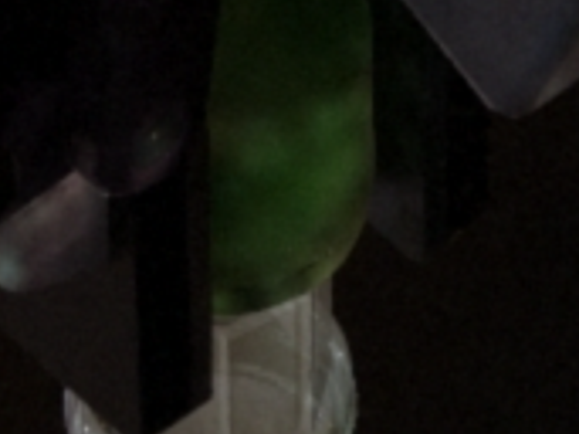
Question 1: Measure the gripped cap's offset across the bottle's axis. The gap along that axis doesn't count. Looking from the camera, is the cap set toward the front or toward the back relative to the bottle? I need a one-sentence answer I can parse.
It is set toward the front.
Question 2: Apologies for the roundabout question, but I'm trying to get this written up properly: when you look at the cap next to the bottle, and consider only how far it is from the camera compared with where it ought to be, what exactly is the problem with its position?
It's too close to the camera
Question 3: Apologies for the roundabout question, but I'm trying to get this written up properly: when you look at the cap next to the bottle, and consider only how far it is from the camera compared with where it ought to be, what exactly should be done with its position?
Move it farther from the camera
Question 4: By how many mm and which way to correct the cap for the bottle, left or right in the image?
0.8 mm left
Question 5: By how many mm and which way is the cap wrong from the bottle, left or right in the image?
0.8 mm right
